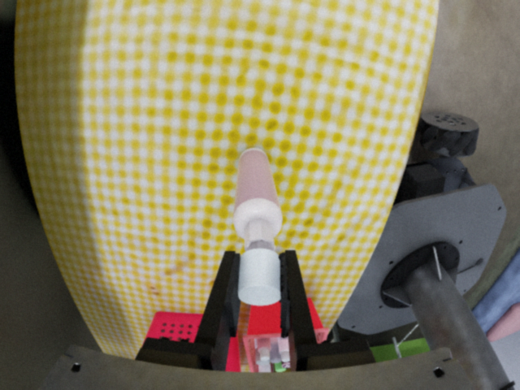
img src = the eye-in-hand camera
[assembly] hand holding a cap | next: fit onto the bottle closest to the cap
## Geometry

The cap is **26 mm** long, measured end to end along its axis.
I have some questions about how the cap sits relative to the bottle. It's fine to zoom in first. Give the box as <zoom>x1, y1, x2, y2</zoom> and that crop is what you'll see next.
<zoom>220, 200, 320, 300</zoom>
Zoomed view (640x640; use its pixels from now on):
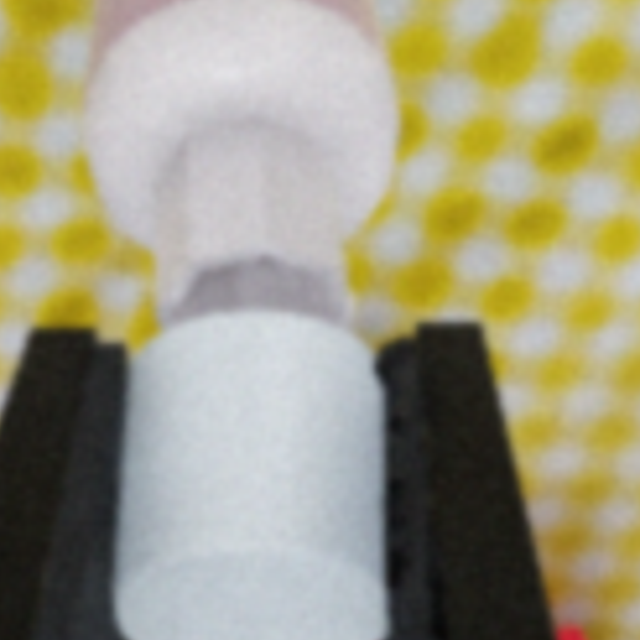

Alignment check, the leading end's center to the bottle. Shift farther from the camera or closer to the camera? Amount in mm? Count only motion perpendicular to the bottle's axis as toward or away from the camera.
0.2 mm farther

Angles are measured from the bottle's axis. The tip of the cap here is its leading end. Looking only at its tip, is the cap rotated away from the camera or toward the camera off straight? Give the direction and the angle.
Toward the camera, 10°

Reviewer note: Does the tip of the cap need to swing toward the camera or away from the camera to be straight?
The tip needs to swing 10° away from the camera.
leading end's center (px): (257, 387)
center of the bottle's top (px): (256, 319)
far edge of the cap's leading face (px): (263, 458)
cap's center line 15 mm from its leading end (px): (255, 517)
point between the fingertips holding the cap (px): (259, 453)
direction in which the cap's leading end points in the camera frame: [0.01, -0.65, 0.76]
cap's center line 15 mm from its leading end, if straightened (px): (264, 500)
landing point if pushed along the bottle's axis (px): (252, 318)
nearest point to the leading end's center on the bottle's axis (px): (260, 388)
